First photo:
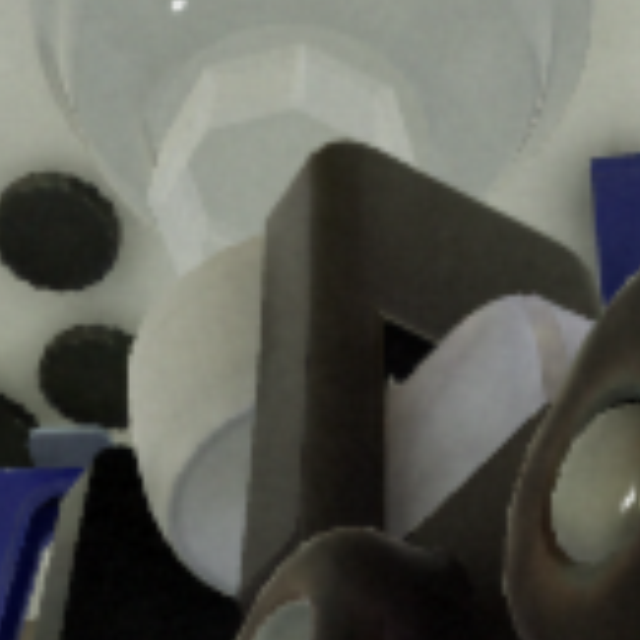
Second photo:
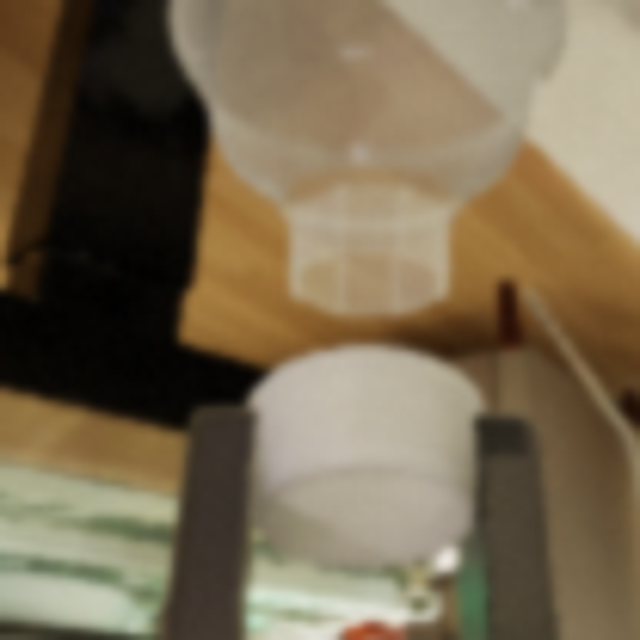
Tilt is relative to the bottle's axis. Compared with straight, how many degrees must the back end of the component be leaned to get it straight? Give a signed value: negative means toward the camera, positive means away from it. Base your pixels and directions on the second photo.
+13°

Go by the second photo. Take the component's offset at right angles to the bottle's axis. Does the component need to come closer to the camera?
No.
